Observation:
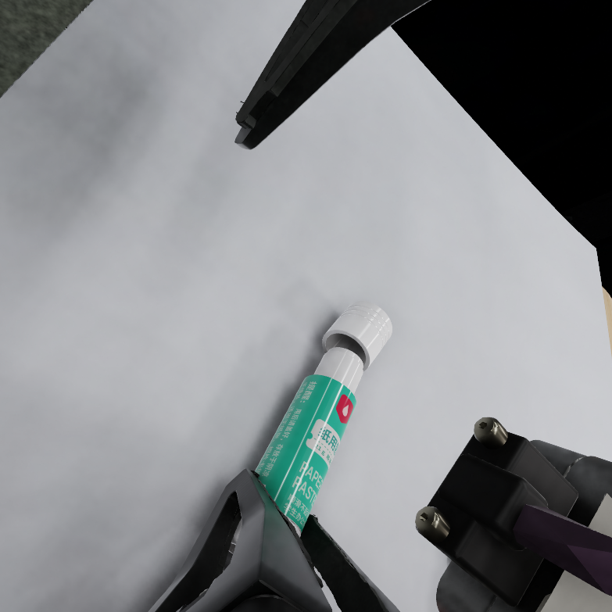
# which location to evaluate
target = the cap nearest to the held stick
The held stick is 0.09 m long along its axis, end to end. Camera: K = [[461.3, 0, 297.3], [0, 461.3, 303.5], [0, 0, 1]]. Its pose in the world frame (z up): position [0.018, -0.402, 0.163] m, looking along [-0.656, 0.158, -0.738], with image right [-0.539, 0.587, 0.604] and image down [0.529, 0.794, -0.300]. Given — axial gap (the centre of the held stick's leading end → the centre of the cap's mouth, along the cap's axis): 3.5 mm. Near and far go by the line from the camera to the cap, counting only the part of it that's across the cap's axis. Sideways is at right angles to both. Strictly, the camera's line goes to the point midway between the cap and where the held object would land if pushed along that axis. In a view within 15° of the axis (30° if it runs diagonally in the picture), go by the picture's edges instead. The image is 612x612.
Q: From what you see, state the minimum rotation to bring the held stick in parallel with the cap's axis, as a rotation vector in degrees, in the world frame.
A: [0, -1, -11]
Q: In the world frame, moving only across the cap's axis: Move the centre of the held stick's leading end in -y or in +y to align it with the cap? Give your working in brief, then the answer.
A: Move right ≈ -2.3 mm, along [0.00, 0.92, 0.40]
Move away from the camera ≈ -0.4 mm, along [0.00, 0.40, -0.92]
y: -2.3 × 0.92 + -0.4 × 0.4 = -2.3 mm
Answer: -y
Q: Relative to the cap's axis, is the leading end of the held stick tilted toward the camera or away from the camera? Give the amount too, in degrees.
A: toward, 5°
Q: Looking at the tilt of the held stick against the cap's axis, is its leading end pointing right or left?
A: left
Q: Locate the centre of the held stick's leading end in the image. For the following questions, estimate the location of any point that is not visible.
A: (345, 360)
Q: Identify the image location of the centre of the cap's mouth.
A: (345, 352)
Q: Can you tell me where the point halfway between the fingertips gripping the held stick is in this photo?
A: (271, 504)
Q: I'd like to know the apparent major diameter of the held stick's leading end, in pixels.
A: 39 px
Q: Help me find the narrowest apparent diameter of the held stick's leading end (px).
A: 22 px
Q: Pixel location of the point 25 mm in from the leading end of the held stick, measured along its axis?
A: (324, 404)
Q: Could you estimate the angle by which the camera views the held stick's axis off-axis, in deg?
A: 56°
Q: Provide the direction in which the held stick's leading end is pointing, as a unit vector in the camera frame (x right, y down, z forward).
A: [0.42, -0.67, 0.61]
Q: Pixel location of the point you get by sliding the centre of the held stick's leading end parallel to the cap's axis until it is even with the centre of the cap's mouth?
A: (348, 355)
